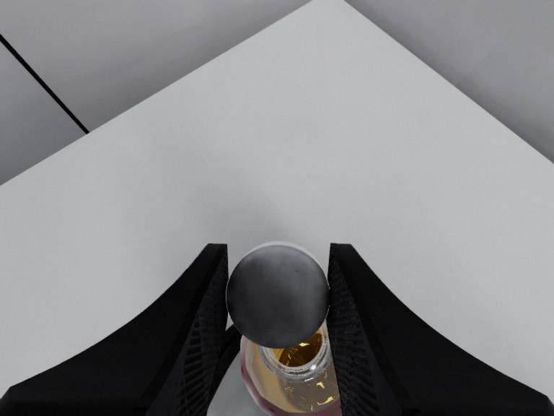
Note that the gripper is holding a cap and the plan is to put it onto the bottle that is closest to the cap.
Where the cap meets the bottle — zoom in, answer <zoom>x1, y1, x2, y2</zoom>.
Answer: <zoom>190, 216, 390, 416</zoom>
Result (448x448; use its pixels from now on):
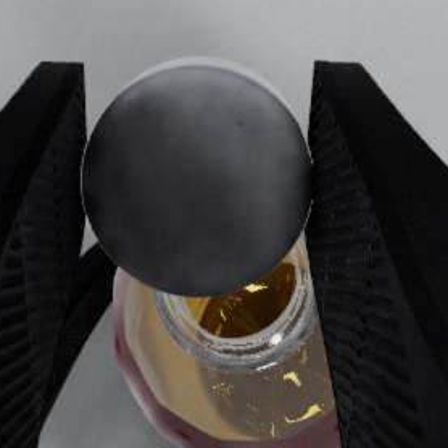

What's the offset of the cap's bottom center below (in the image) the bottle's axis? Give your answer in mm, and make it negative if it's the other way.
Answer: -9.9

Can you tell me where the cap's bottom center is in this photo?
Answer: [199, 162]

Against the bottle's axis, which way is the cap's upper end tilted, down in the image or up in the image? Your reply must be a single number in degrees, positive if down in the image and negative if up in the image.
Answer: 26

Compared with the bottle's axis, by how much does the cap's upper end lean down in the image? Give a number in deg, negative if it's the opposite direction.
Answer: 26

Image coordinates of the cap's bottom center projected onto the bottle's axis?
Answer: [214, 234]

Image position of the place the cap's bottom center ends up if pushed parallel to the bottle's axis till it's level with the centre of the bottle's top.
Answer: [217, 201]

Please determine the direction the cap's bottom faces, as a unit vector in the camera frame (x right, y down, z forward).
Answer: [0.04, -0.01, 1.00]

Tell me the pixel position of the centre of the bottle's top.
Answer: [230, 262]

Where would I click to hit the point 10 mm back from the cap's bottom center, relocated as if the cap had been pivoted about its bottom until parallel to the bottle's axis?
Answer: [190, 143]
